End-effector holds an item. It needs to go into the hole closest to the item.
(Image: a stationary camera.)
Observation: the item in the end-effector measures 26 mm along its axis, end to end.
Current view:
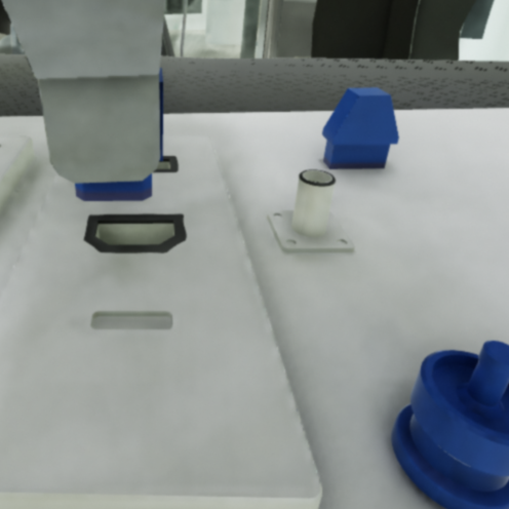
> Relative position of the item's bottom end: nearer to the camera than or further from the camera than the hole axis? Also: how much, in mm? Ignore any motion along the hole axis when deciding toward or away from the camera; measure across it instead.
0 mm
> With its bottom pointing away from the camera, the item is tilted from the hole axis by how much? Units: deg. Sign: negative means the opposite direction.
0
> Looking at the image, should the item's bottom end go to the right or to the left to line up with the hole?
Right
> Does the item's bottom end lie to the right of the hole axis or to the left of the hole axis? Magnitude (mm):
4 mm left
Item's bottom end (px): (114, 192)
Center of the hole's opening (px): (134, 232)
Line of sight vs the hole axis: 56°
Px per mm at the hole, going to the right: 4.3
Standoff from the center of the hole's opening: 11 mm
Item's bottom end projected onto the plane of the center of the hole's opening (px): (117, 232)
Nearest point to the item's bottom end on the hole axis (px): (133, 191)
